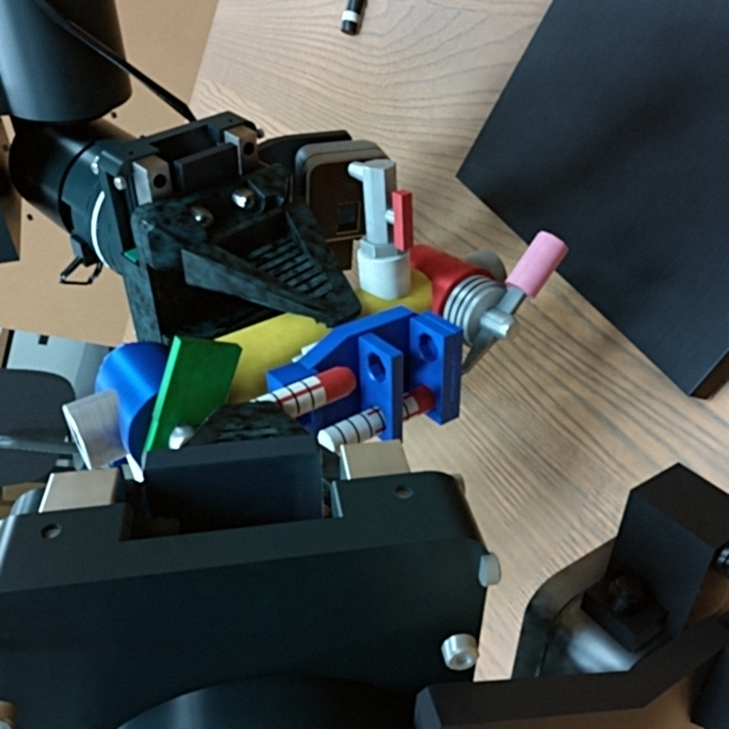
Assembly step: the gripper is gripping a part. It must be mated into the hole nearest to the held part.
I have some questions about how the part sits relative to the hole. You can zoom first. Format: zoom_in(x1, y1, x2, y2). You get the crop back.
zoom_in(270, 280, 440, 450)
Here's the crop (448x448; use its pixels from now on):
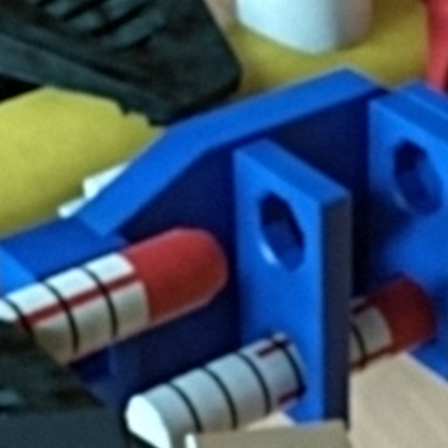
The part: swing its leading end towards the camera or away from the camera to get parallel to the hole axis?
Towards
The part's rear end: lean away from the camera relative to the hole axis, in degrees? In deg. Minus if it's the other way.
-3
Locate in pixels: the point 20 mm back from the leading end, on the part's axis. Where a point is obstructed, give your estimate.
[64, 318]
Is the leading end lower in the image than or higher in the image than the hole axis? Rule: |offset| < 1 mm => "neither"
neither
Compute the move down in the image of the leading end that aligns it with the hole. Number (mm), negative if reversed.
0.2
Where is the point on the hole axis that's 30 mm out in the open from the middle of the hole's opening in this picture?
[62, 320]
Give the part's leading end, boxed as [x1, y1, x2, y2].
[191, 226, 231, 290]
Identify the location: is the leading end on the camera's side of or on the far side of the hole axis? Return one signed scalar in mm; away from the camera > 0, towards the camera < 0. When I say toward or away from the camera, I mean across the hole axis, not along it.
-3.0
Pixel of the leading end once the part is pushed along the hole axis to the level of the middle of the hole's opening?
[290, 226]
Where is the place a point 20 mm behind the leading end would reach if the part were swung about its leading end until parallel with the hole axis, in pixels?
[60, 319]
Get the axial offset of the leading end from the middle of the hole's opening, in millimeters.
11.3 mm
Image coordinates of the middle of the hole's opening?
[279, 232]
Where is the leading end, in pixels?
[210, 258]
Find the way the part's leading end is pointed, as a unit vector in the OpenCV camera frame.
[0.79, -0.32, 0.52]
